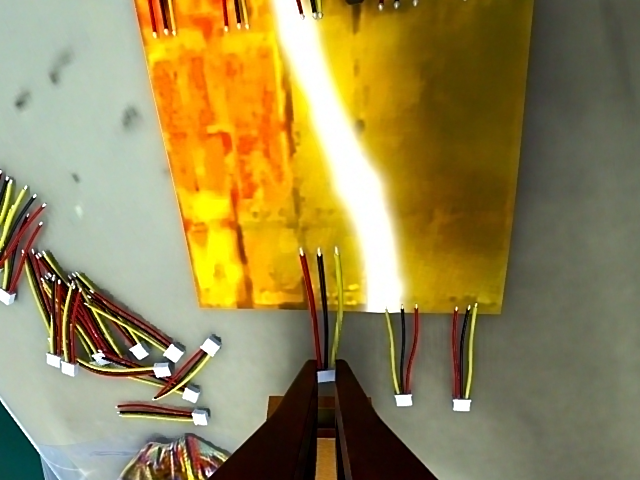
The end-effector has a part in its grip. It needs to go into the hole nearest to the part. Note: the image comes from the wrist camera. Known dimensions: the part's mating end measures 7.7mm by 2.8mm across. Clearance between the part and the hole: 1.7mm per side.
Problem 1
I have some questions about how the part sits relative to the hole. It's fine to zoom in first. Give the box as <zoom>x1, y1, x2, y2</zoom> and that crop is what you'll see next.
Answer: <zoom>230, 290, 390, 450</zoom>
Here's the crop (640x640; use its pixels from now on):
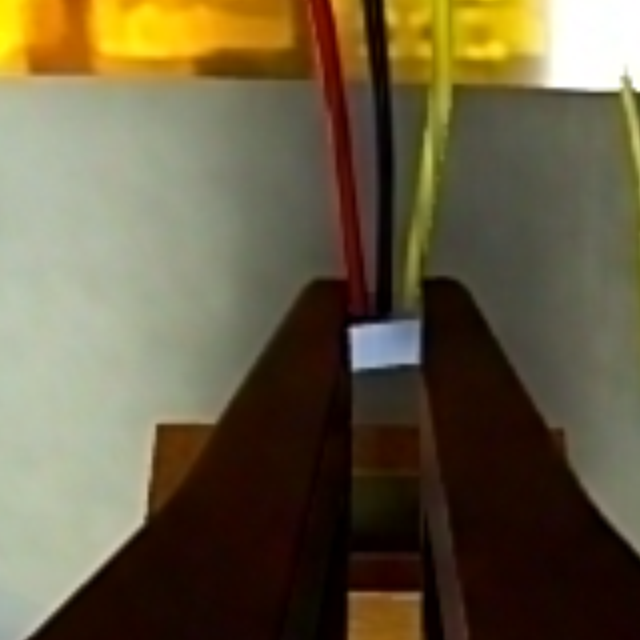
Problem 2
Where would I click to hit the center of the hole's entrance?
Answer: (373, 513)
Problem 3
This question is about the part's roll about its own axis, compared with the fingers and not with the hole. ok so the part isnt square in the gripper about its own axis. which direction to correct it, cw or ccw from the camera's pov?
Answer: cw
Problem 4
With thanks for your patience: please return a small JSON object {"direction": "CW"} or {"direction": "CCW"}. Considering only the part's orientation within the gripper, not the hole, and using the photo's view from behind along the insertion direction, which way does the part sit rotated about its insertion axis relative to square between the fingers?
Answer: {"direction": "CCW"}
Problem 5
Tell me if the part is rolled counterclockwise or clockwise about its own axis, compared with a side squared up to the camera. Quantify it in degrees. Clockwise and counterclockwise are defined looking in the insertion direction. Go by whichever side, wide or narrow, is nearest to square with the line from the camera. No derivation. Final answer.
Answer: 10 degrees counterclockwise
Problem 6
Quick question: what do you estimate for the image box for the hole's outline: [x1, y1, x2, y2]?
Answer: [304, 475, 443, 553]
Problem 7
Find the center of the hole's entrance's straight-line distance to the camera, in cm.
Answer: 13.1 cm
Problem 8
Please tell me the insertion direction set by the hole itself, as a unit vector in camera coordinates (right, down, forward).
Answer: [-0.03, 0.80, 0.60]
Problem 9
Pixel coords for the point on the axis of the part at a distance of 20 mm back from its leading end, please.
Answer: (387, 192)
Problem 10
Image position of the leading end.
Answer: (382, 353)
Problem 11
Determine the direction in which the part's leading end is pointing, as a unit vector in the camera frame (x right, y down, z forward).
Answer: [-0.01, 0.78, 0.62]
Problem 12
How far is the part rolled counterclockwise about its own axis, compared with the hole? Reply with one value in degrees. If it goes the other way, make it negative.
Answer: 7
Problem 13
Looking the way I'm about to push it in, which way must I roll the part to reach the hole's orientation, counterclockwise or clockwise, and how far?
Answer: Clockwise, 7°.
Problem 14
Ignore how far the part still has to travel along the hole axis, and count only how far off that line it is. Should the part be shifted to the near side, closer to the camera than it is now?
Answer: Yes
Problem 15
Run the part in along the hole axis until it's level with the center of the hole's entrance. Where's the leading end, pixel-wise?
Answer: (375, 456)
